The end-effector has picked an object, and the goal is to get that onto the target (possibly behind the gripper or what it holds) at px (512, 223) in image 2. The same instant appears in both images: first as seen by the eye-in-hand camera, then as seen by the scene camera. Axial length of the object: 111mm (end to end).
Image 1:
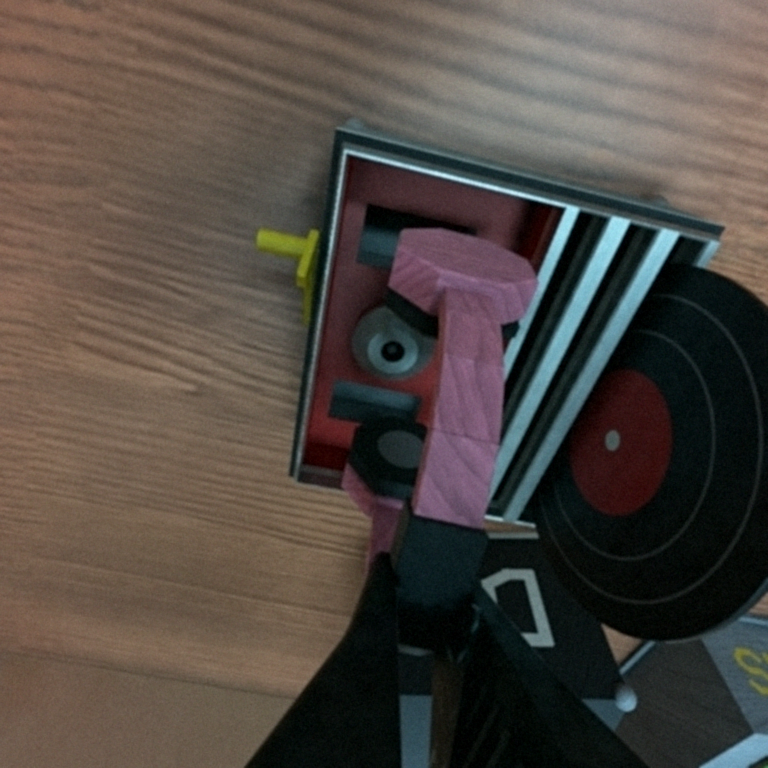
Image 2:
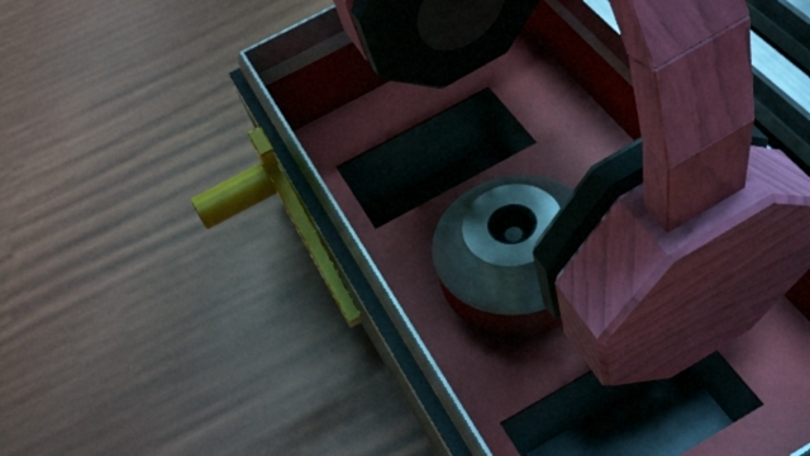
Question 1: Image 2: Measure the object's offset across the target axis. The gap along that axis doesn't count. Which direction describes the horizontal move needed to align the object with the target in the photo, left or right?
Left
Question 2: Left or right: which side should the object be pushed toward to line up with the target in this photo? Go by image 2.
left
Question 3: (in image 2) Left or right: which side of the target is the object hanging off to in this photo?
right
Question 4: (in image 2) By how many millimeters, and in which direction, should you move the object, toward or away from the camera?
8.6 mm toward the camera
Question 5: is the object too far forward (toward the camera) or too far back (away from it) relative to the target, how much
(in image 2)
too far back, 8.6 mm
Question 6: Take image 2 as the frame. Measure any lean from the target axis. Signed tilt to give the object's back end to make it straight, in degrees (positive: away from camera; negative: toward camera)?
+3.4°
